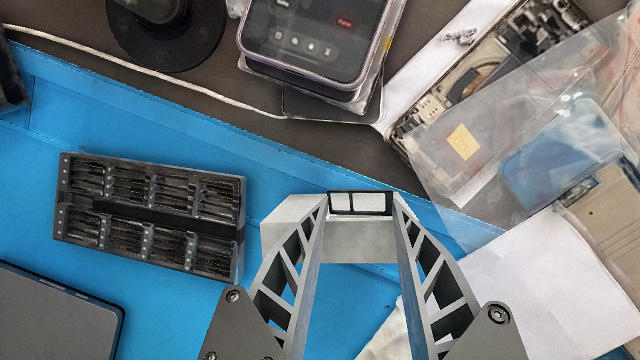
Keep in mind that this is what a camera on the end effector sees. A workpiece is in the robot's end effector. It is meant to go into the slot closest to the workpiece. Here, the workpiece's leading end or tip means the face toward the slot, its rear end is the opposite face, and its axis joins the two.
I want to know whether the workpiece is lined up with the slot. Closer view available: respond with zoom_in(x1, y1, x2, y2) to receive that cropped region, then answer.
zoom_in(290, 110, 470, 290)
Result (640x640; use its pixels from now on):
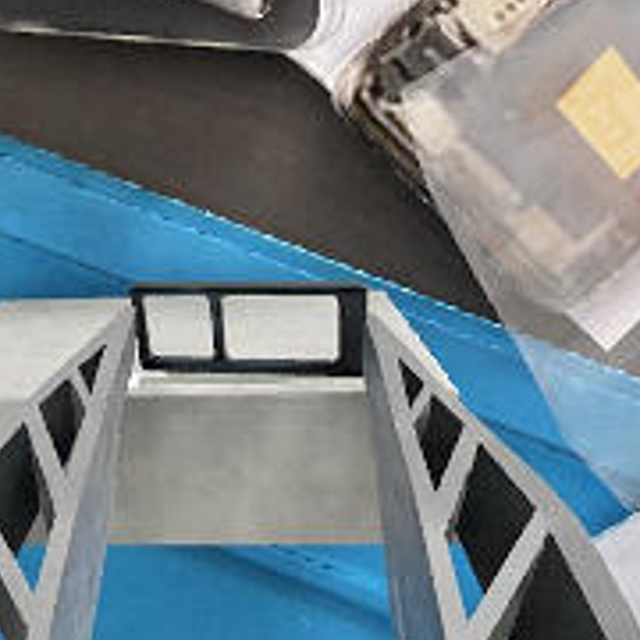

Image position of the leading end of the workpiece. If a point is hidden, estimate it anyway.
(252, 373)

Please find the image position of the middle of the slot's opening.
(254, 378)

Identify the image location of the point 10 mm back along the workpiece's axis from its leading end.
(250, 311)

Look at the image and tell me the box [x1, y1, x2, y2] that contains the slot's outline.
[136, 370, 376, 386]

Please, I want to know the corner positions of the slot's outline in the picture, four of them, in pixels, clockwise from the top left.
(140, 375), (370, 370), (376, 381), (136, 386)

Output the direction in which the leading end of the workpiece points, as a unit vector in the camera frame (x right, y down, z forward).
[0.10, 0.87, 0.49]

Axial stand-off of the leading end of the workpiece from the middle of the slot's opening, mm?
5.7 mm

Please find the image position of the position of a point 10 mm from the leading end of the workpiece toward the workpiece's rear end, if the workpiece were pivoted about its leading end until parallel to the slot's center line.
(250, 301)

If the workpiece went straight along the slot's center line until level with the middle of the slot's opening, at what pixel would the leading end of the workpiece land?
(253, 413)

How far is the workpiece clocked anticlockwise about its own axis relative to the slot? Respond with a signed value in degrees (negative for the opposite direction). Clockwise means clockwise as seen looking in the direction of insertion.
-4.1

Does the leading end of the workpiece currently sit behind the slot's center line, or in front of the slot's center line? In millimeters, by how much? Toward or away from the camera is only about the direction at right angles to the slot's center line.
In front, 18.1 mm

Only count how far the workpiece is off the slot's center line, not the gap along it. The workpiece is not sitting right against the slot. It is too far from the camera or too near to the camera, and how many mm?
Too near to the camera, by 18.1 mm.

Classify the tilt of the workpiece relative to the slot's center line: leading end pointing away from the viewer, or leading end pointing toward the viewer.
Away

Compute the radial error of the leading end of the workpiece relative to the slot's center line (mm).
18.1 mm
